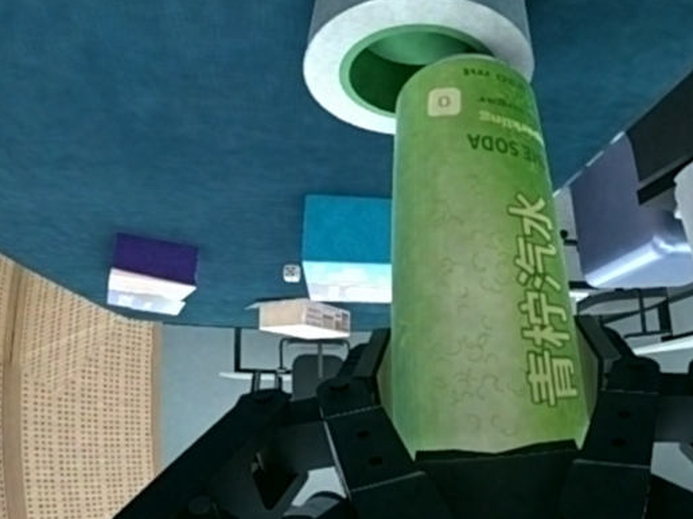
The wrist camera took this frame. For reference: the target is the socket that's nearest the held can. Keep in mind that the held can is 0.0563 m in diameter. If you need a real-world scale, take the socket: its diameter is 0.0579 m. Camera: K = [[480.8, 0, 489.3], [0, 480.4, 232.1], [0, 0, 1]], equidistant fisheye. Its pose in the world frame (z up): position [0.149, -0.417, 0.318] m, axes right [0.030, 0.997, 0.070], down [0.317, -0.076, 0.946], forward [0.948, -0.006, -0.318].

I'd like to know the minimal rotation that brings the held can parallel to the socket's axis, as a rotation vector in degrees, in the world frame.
[1, 10, 0]
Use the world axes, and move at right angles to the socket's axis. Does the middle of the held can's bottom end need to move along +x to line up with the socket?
No
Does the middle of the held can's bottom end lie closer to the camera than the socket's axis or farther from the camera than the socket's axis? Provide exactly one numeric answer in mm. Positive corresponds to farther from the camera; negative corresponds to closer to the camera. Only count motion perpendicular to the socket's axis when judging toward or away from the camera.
5
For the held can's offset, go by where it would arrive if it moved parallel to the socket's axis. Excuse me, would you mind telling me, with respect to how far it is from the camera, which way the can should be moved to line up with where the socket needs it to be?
Nearer the camera
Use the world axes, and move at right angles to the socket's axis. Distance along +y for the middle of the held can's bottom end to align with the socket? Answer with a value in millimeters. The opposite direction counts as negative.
-18
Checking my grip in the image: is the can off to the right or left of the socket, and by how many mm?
Right, 19 mm
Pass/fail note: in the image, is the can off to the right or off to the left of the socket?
Off to the right
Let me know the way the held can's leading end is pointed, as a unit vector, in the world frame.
[0.17, -0.02, -0.98]
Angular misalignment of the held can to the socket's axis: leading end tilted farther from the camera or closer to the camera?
Farther
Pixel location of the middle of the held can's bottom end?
(465, 97)
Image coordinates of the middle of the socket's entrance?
(418, 78)
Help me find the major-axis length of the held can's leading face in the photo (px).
121 px
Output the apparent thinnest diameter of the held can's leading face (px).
84 px
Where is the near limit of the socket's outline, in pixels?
(414, 31)
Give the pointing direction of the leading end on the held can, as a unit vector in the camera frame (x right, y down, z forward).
[-0.08, -0.88, 0.48]
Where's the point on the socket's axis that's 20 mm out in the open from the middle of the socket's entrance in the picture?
(418, 118)
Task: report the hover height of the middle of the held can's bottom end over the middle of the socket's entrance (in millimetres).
7 mm
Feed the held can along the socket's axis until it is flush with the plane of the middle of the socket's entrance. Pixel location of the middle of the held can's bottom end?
(464, 83)
